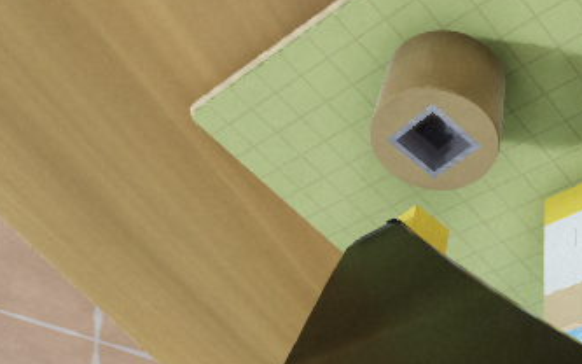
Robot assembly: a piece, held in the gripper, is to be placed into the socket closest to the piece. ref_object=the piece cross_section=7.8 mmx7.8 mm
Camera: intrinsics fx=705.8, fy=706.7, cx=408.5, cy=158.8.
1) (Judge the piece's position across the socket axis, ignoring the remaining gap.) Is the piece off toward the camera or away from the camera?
away from the camera
